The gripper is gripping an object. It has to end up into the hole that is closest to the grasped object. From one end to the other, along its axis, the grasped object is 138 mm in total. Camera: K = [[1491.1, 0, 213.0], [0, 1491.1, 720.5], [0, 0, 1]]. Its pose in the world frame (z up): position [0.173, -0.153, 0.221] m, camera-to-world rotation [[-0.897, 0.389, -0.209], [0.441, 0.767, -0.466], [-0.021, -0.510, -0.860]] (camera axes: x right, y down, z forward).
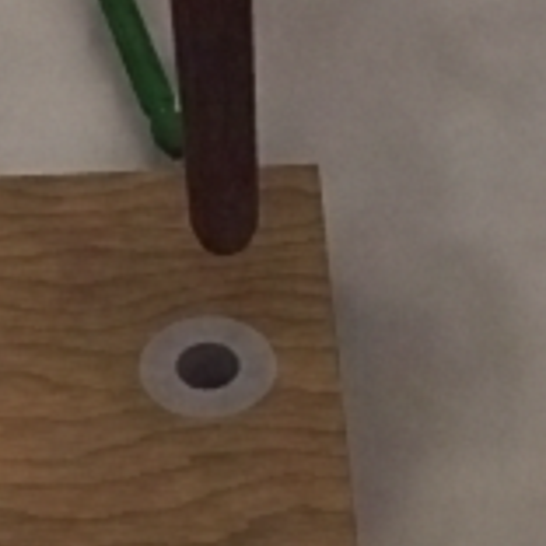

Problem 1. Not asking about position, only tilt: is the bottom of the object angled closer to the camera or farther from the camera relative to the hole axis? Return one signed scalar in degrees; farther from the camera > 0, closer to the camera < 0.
6

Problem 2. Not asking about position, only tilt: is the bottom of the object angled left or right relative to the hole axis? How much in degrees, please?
right, 2°

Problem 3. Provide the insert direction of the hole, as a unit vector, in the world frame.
[0.00, 0.00, -1.00]

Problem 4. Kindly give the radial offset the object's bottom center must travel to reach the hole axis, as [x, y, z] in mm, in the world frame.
[3.5, -0.7, 0.0]
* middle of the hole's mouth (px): (207, 365)
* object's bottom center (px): (225, 235)
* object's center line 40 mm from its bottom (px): (212, 24)
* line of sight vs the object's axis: 43°
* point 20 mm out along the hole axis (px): (204, 278)
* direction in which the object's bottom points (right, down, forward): [0.05, 0.41, 0.91]

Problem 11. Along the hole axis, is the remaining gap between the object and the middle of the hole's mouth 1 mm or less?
no
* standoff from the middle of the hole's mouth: 28.0 mm
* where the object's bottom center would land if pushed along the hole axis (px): (227, 361)
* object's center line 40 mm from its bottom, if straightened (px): (221, 3)
